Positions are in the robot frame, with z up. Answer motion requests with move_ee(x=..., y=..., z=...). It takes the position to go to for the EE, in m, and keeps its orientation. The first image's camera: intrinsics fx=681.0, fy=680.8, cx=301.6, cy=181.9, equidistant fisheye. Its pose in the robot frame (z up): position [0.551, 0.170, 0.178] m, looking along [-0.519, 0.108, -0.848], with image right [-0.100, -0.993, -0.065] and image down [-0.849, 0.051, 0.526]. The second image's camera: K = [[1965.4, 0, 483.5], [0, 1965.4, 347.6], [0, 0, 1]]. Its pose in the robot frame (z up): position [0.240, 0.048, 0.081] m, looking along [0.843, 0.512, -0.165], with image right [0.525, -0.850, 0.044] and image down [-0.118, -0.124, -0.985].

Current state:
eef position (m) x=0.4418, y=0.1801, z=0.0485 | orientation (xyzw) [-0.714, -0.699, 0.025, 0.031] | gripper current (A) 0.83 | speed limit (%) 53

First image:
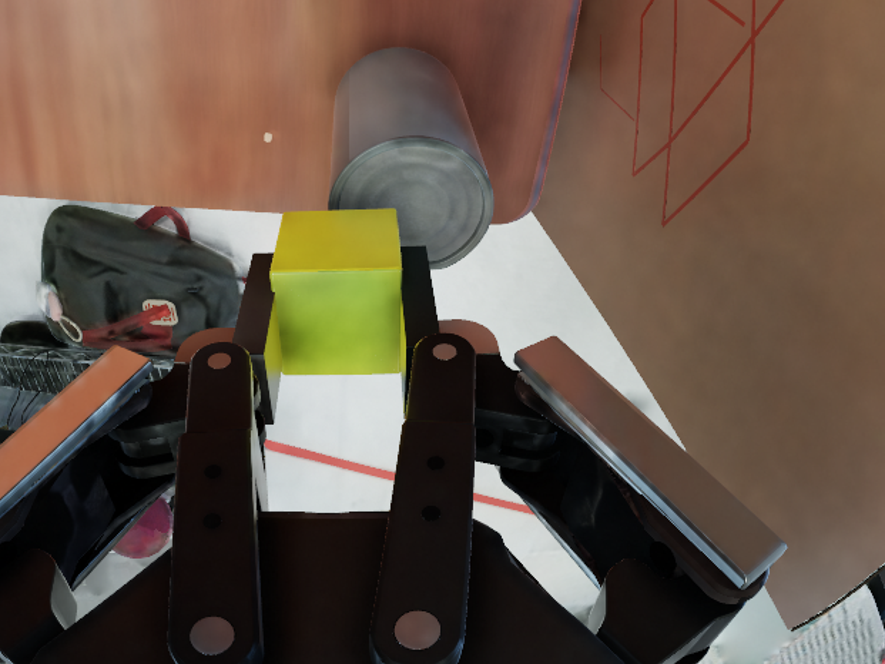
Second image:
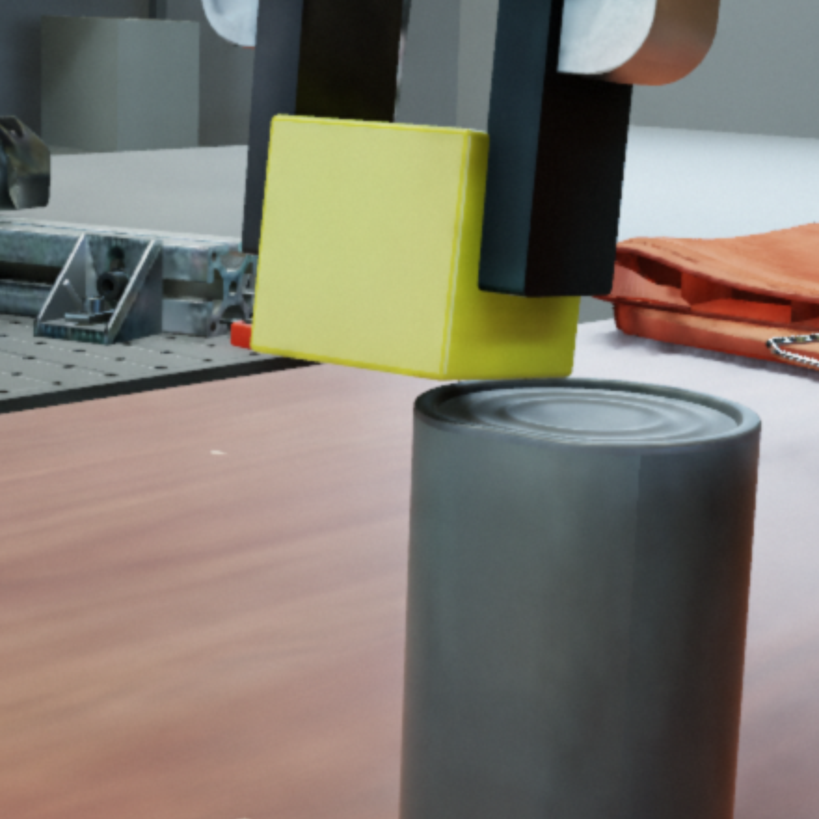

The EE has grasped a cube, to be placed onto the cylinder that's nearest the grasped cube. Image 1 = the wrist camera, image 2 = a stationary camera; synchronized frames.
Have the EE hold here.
move_ee(x=0.4418, y=0.1801, z=0.0485)
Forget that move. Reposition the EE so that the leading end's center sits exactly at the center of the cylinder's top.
move_ee(x=0.4530, y=0.1615, z=0.0433)
